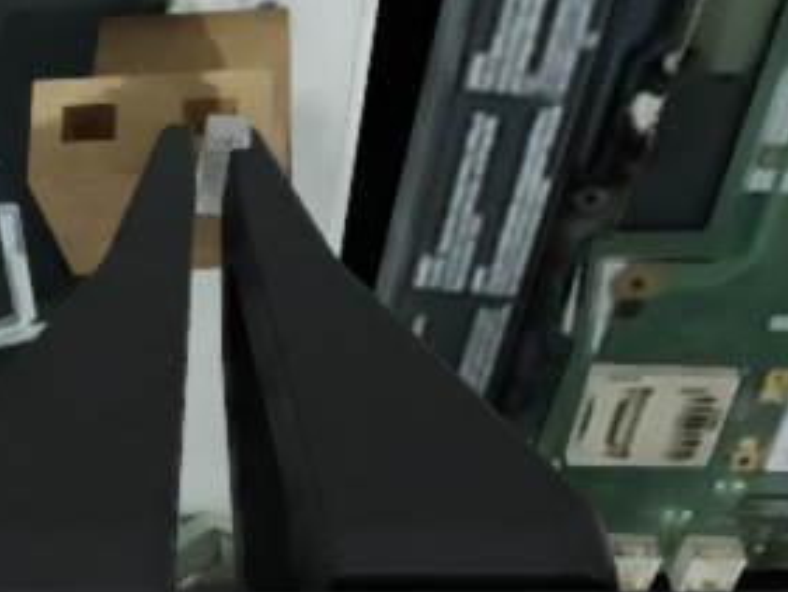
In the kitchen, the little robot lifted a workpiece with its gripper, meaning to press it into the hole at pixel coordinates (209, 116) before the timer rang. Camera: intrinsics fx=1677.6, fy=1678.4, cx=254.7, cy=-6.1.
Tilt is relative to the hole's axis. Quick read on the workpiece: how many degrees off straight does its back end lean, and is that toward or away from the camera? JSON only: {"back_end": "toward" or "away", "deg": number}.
{"back_end": "toward", "deg": 7}
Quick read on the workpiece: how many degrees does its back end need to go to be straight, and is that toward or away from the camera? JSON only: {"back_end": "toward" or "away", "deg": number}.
{"back_end": "away", "deg": 7}
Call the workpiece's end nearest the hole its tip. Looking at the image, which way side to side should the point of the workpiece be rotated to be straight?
Right
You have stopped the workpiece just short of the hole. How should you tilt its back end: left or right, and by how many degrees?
Left, 8°
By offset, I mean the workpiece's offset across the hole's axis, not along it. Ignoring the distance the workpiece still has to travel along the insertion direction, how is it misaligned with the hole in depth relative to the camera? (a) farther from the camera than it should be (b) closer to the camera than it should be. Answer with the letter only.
b
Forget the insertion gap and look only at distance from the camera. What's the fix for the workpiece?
Move it away from the camera.
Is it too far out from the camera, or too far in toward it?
Too far in toward the camera, 13.3 mm.
